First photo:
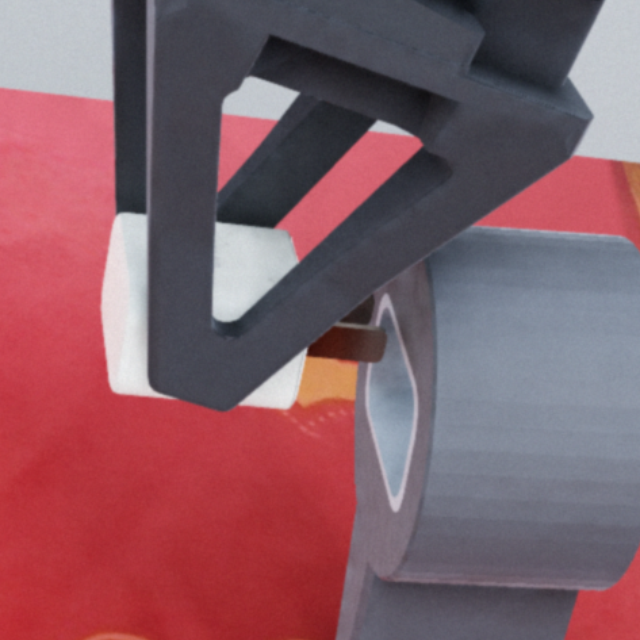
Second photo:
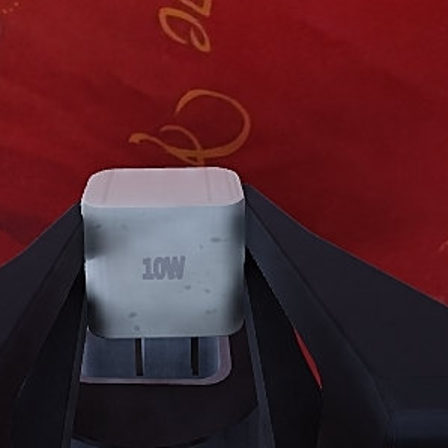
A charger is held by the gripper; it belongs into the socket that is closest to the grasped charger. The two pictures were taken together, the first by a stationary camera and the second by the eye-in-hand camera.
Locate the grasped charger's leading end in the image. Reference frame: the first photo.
(378, 327)
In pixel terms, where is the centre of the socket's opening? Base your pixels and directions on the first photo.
(390, 400)
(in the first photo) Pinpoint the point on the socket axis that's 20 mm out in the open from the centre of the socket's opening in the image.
(276, 393)
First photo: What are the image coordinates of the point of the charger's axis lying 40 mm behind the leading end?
(149, 304)
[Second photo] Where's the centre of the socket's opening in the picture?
(150, 348)
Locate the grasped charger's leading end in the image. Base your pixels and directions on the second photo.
(167, 368)
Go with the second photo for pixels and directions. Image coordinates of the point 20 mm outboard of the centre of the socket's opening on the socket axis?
(149, 275)
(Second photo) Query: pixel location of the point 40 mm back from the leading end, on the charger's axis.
(164, 210)
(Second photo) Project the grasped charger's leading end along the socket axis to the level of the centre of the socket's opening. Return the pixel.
(167, 381)
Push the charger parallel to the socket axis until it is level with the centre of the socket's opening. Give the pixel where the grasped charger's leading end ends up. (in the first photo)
(396, 328)
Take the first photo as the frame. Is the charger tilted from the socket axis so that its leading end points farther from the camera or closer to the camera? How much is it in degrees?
farther, 2 degrees
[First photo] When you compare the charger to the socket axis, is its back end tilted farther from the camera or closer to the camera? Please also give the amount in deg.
closer, 2 degrees
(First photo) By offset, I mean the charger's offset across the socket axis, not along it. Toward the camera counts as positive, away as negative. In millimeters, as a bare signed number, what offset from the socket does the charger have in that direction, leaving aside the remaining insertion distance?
1.7
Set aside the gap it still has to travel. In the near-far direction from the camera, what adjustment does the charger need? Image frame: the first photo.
Move it farther from the camera.
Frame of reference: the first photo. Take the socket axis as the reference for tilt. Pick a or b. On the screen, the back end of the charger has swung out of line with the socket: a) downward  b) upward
b
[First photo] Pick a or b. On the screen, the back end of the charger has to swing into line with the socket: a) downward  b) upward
a
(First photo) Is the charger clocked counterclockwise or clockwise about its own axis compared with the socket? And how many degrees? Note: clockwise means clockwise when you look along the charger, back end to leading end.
counterclockwise, 2 degrees
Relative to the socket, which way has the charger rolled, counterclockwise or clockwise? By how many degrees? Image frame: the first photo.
counterclockwise, 2 degrees
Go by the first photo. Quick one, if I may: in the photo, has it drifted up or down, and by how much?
Up, 12.5 mm
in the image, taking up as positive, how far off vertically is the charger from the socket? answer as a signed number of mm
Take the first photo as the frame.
+12.5 mm
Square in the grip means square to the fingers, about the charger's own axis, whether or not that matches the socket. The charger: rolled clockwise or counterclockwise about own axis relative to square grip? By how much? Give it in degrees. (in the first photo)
clockwise, 1 degree
